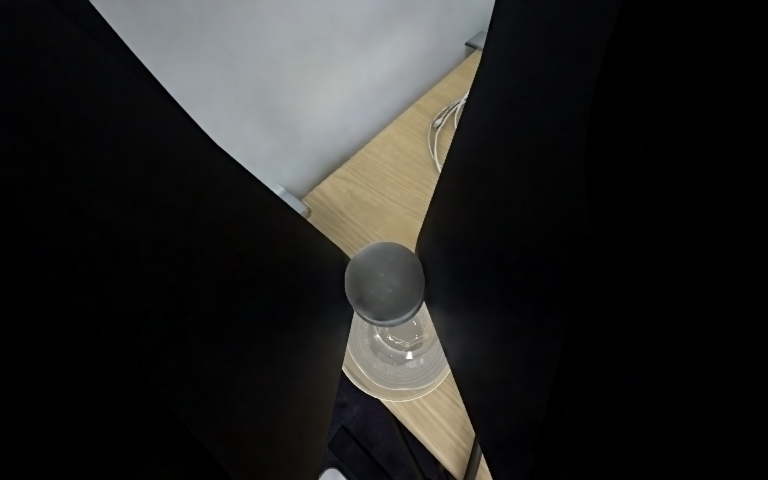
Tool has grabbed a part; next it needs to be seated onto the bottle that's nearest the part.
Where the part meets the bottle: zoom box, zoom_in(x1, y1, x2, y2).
zoom_in(290, 180, 490, 380)
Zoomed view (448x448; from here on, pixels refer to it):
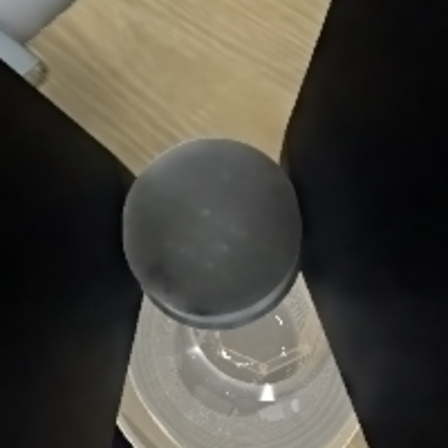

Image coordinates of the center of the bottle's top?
(261, 303)

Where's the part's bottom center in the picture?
(216, 237)

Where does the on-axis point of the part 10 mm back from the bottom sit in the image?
(211, 222)

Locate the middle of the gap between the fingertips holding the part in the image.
(207, 196)

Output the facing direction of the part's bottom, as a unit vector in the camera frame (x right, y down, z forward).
[0.09, 0.41, 0.91]

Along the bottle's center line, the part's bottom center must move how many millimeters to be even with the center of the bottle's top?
Can't tell exactly when looking along the axis: roughly 0 to 10 mm. A side view would help.

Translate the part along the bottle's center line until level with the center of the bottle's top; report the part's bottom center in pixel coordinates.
(216, 246)

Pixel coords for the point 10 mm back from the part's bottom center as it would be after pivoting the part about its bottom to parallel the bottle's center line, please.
(215, 222)

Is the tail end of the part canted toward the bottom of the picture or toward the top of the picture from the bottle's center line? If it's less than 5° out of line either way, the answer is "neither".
neither

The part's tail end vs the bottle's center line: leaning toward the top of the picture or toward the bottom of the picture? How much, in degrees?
0°

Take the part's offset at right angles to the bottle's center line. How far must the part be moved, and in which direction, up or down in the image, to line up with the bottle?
9.6 mm down

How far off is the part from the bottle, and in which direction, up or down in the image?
9.6 mm up

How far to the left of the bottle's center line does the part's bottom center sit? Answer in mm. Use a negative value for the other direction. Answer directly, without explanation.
7.5

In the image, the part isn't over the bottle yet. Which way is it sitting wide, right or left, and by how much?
Left, 7.5 mm

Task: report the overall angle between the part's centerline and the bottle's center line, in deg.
4°
